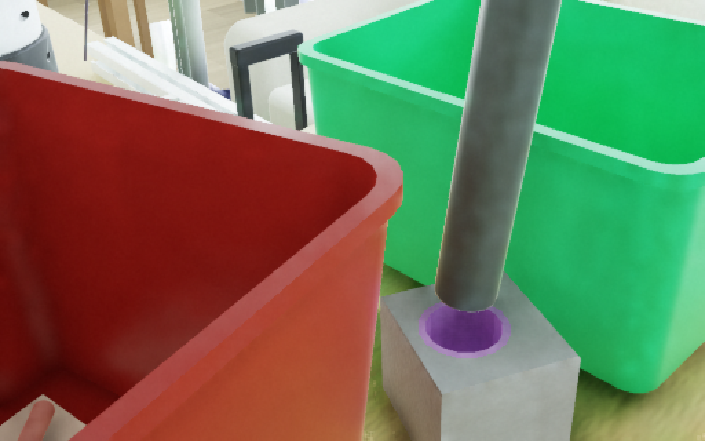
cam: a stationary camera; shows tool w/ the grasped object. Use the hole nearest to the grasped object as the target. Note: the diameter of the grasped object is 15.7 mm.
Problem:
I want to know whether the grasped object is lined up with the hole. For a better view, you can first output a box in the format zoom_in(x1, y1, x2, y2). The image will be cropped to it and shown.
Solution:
zoom_in(340, 90, 670, 420)
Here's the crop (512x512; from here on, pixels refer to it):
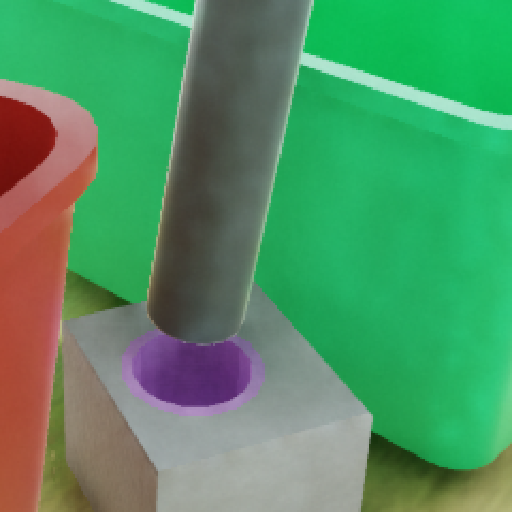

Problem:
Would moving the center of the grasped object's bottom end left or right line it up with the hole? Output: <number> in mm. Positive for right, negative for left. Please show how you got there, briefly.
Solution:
Leading end at (193, 319), hole at (192, 367)
Gap along the axis ≈ 7.9 mm
Pushed straight in, it lands at (191, 357)
Its miss has a component of 0.7 px left
Scale that way ≈ 6.11 px/mm
Offset = 0.7 / 6.11 = 0.1 mm
=> 0.1

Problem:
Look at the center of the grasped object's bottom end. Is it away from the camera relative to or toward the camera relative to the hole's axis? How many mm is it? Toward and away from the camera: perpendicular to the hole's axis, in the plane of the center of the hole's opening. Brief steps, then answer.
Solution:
Leading end at (193, 319), hole at (192, 367)
Gap along the axis ≈ 7.9 mm
Pushed straight in, it lands at (191, 357)
Its miss has a component of 9.9 px away from the camera
Scale that way ≈ 3.84 px/mm
Offset = 9.9 / 3.84 = 2.6 mm
=> away, 2.6 mm

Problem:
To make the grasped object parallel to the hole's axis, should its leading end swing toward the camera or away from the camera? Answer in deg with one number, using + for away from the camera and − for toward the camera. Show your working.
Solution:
If it were straight, the grasped object would be seen about 53° from end-on
It's seen about 54° from end-on
Its upper end leans 54 - 53 = 1° away from the camera, so its leading end points toward the camera
=> 1

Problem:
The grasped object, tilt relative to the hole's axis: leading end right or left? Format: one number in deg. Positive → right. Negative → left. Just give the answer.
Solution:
-7

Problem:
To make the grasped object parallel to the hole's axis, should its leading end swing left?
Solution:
no

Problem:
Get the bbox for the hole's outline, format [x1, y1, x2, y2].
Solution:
[132, 331, 252, 406]

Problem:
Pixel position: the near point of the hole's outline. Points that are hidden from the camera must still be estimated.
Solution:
(190, 407)

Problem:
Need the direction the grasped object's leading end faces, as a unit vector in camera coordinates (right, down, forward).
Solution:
[-0.08, 0.85, 0.52]

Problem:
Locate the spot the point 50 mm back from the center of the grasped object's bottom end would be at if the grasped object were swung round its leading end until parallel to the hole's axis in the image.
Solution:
(204, 37)

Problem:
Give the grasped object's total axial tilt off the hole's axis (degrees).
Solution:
7°
